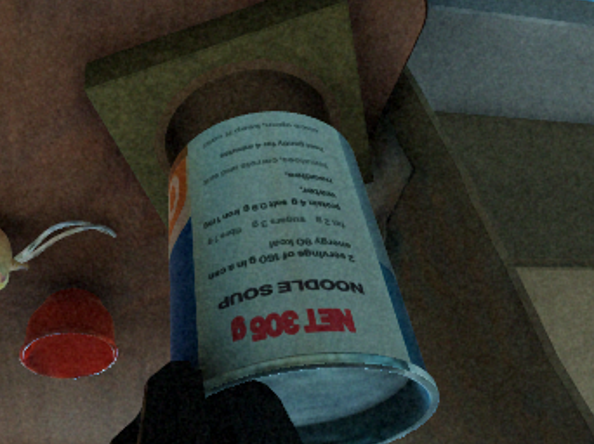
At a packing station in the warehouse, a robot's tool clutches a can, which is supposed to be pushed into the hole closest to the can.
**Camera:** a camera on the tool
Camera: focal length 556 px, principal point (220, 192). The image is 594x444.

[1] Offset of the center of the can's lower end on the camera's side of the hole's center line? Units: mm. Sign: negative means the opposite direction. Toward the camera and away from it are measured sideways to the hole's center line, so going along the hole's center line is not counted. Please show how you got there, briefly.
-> Leading end at (262, 183), hole at (248, 141)
Gap along the axis ≈ 28.6 mm
Pushed straight in, it lands at (248, 129)
Its miss has a component of 11.6 px towards the camera
Scale that way ≈ 2.04 px/mm
Offset = 11.6 / 2.04 = 5.7 mm
So: 5.7
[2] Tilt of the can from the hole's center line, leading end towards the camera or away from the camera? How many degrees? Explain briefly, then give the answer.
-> If it were straight, the can would be seen about 46° from end-on
It's seen about 48° from end-on
Its back end leans 48 - 46 = 2° away from the camera, so its leading end points towards the camera
So: 2° towards
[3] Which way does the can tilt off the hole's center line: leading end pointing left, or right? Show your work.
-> Leading end at (262, 183)
50 mm back along its center line: (284, 317)
If it were straight, that would be at (294, 312)
The difference has a component of 10.6 px left
At about 3.7 px/mm, that's 10.6 / 3.7 = 2.9 mm
Its back end leans asin(2.9 / 50) = 3° that way, so its leading end points right
So: right
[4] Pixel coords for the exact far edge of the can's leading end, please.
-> (275, 237)
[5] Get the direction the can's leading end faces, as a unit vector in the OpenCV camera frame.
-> [-0.07, -0.74, 0.67]
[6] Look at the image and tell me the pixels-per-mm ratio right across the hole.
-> 2.7
